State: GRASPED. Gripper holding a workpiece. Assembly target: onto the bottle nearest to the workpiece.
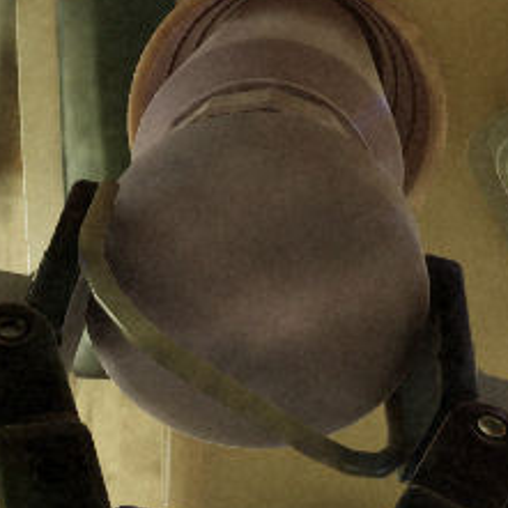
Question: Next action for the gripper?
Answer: Swing the workpiece's rear end 3 degrees left and 9 degrees towards the camera, pivoting on its leading end. Shift the workpiece 2.1 mm left and 3.1 mm away from the camera. Then slide it straight on.
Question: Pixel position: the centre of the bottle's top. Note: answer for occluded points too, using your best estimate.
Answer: (255, 221)
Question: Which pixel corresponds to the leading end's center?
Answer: (257, 263)
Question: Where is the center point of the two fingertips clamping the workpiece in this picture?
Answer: (260, 244)
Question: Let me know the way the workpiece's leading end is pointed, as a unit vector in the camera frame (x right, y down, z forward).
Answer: [0.06, -0.45, 0.89]
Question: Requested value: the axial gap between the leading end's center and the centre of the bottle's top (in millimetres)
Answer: 36.9
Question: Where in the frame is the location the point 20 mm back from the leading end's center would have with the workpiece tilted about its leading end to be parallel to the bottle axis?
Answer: (249, 301)
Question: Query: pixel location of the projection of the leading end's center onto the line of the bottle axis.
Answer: (242, 276)
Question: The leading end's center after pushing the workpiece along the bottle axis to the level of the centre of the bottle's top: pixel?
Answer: (267, 209)
